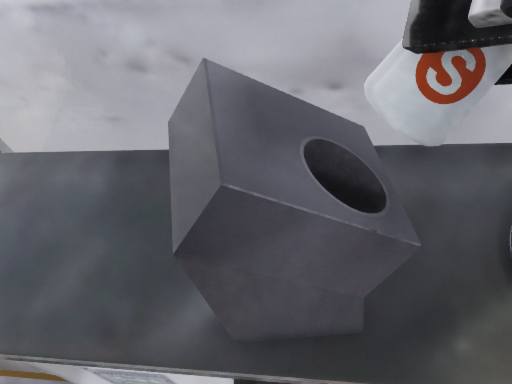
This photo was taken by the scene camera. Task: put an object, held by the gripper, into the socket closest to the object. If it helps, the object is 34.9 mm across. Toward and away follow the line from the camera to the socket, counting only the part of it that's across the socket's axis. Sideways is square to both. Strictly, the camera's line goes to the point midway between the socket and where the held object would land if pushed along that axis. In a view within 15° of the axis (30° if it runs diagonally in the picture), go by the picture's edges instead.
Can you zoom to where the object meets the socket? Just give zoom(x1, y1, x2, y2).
zoom(222, 0, 512, 290)
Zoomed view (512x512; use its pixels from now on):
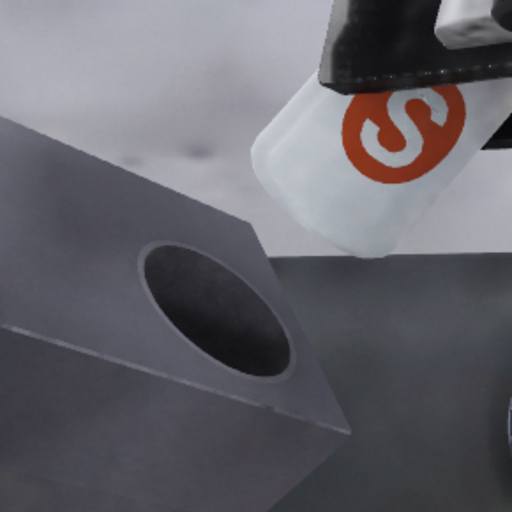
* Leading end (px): (314, 205)
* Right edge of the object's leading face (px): (379, 258)
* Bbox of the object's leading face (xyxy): [247, 151, 380, 263]
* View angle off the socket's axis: 64°
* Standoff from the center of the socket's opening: 30.2 mm
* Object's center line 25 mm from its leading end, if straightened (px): (403, 105)
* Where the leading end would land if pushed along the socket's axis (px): (223, 307)
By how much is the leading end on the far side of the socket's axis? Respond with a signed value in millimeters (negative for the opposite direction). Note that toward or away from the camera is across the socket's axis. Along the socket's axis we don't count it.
1.6
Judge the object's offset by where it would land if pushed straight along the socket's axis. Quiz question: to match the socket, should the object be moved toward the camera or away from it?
Toward it
